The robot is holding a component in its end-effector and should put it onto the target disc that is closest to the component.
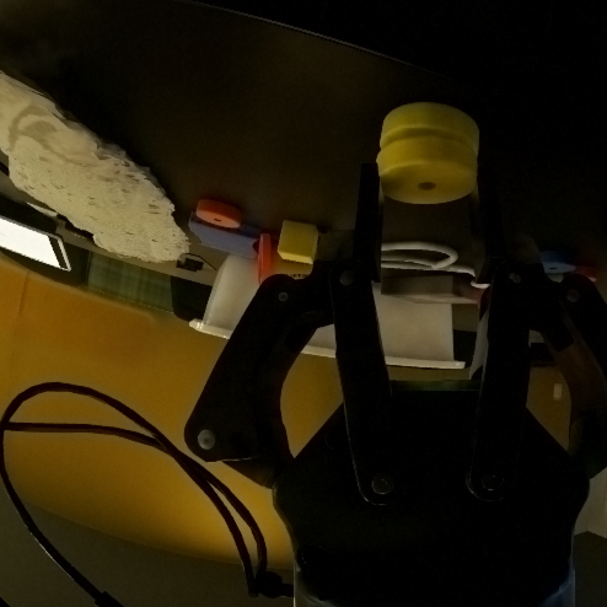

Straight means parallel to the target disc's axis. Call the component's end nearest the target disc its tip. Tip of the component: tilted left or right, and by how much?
Left by 7°

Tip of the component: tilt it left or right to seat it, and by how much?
Right by 7°

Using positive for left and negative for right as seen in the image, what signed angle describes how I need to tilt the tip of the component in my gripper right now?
-7°
